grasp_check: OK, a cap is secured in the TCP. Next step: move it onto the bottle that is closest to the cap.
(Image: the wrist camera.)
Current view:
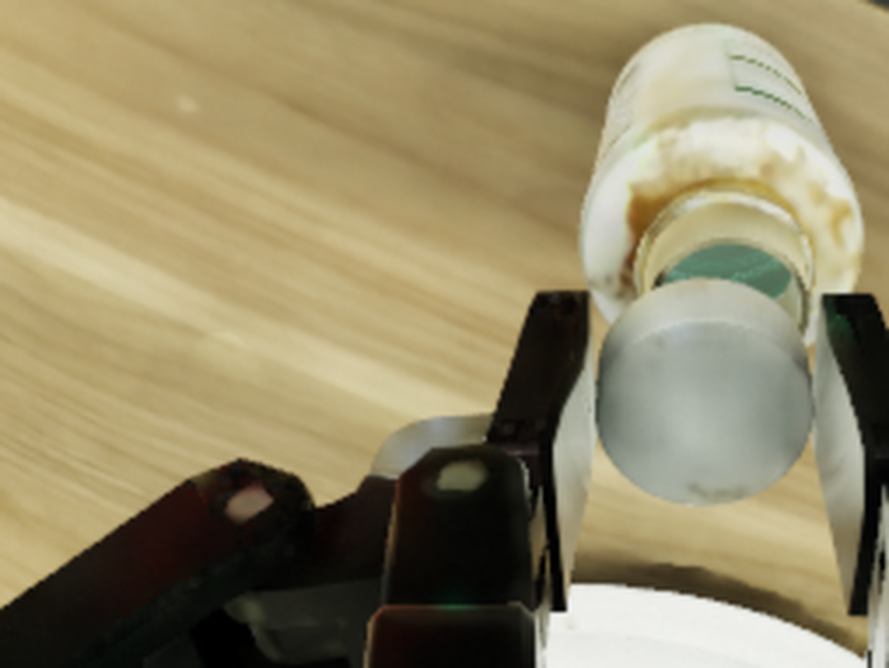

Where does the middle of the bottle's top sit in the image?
[728, 312]
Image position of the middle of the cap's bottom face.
[703, 373]
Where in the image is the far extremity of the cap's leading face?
[708, 461]
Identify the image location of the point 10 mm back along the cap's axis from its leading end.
[704, 413]
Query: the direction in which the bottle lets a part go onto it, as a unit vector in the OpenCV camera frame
[0.05, -0.32, 0.94]
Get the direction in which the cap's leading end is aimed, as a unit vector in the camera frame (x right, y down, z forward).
[0.05, -0.32, 0.94]
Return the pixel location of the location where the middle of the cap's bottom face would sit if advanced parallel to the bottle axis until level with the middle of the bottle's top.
[702, 354]
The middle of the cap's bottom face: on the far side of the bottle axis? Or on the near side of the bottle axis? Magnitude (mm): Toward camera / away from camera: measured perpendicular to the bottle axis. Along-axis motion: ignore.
6.0 mm to the far side
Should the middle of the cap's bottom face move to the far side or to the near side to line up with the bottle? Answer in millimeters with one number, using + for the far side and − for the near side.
-6.0
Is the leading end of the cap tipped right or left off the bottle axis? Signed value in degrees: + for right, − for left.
0
